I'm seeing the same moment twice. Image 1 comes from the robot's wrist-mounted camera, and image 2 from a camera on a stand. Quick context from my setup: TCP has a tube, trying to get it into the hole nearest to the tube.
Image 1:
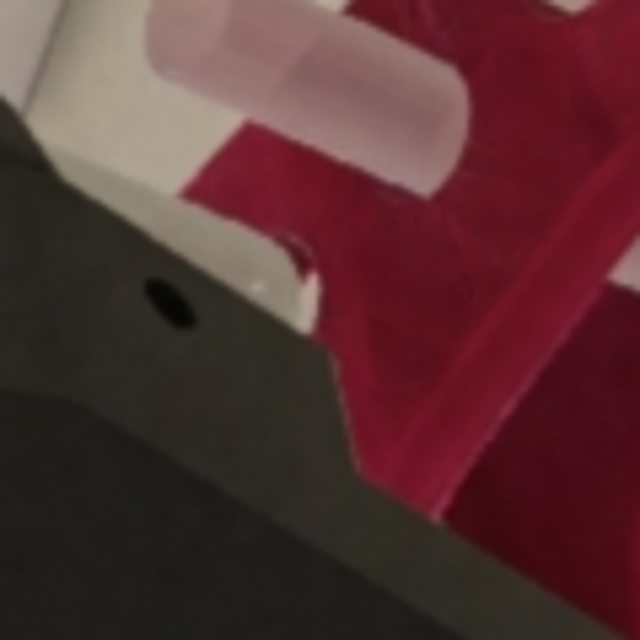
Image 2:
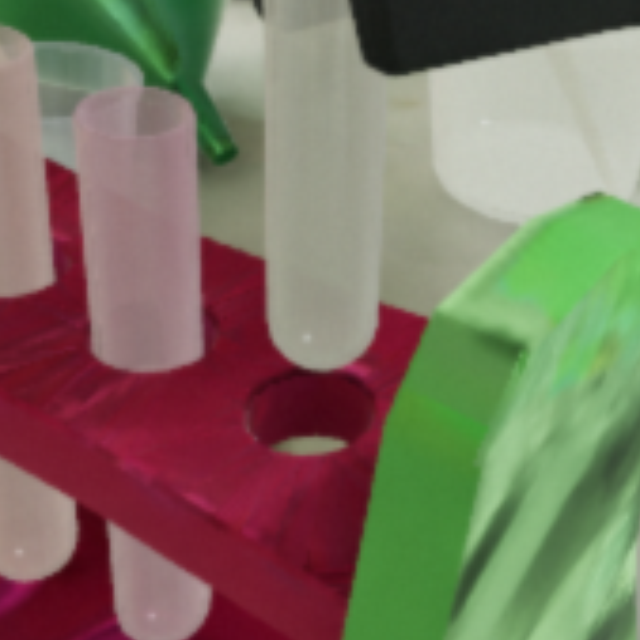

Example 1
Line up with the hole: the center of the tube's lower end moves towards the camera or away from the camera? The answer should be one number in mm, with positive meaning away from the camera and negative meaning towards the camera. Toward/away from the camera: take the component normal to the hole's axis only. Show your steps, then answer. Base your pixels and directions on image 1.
Image 1: leading end at [282, 316], hole at [260, 304]
Image 2: leading end at [322, 358], hole at [310, 409]
Let g be the gap along the axis, d the offset away from image 1's camera, and s the offset downward in image 1
s ≈ 0.3 mm
In image 1 it looks -2.0 mm out along the axis: 0.75 g + 0.67 d = -2.0
In image 2 it looks 5.4 mm out along the axis: 0.76 g - 0.64 d - 0.09 s = 5.4
Solving: g = 2.4 mm, d = -5.7 mm
So: 5.7

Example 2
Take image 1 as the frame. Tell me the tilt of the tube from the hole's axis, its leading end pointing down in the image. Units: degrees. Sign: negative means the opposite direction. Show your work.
Leading end at [282, 316]
10 mm back along its center line: [197, 280]
If it were straight, that would be at [197, 282]
The difference has a component of 1.5 px up in the image
At about 12.38 px/mm, that's 1.5 / 12.38 = 0.1 mm
Its rear end leans asin(0.1 / 10) = 1° that way, so its leading end points down in the image
So: 1

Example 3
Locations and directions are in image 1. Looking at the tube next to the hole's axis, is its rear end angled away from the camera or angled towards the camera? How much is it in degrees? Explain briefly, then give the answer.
Leading end at [282, 316]
10 mm back along its center line: [197, 280]
If it were straight, that would be at [197, 282]
The difference has a component of 0.9 px away from the camera
At about 7.89 px/mm, that's 0.9 / 7.89 = 0.1 mm
Its rear end leans asin(0.1 / 10) = 1° that way, so its leading end points towards the camera
So: Away, 1°

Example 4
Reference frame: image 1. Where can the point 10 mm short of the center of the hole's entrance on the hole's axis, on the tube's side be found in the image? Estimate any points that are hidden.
[178, 271]

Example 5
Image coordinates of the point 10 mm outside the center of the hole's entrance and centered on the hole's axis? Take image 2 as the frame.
[312, 332]

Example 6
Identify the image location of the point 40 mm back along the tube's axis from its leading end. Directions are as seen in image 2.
[327, 13]

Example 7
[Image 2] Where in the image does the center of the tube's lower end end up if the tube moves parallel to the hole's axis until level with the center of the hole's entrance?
[322, 375]

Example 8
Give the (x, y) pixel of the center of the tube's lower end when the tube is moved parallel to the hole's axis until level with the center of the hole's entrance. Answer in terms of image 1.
[301, 323]

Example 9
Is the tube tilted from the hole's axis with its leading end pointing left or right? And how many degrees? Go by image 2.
Right, 1°
